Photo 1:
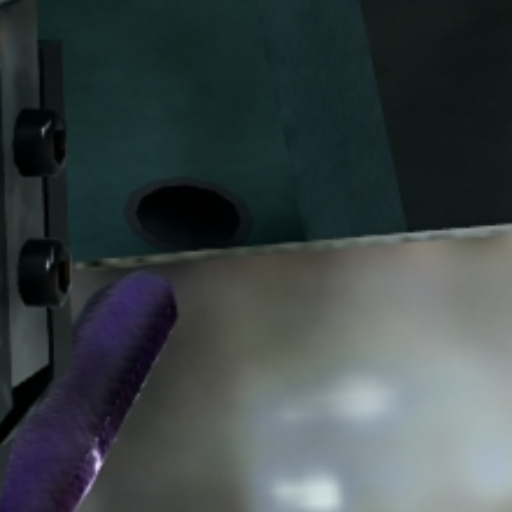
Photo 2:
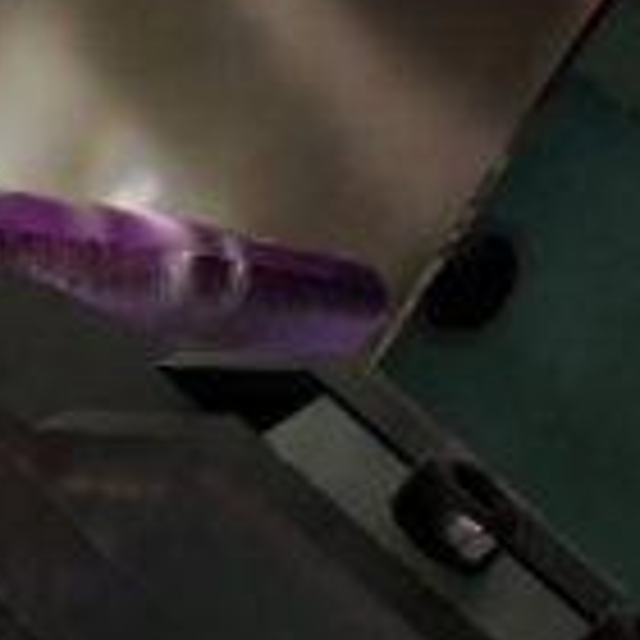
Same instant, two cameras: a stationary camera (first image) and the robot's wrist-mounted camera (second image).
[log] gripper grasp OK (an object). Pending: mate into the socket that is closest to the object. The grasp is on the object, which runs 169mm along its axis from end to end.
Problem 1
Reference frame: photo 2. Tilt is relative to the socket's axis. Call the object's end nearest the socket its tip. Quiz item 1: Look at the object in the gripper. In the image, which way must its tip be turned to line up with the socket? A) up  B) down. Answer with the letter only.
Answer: A
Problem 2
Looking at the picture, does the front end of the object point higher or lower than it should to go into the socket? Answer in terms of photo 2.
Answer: lower
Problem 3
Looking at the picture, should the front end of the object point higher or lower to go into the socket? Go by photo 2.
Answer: higher
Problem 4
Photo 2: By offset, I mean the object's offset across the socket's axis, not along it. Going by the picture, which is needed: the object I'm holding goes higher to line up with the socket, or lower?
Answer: higher
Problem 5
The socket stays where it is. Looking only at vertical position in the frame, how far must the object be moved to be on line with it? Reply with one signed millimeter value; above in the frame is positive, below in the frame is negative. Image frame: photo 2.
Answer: +2.6 mm
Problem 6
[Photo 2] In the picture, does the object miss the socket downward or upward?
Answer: It misses downward in the picture.
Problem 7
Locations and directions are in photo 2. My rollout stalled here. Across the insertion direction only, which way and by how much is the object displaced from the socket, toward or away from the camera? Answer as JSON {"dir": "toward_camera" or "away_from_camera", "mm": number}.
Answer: {"dir": "toward_camera", "mm": 2.4}
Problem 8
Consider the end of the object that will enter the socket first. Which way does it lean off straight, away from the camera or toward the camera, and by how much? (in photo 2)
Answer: Away from the camera, 5°
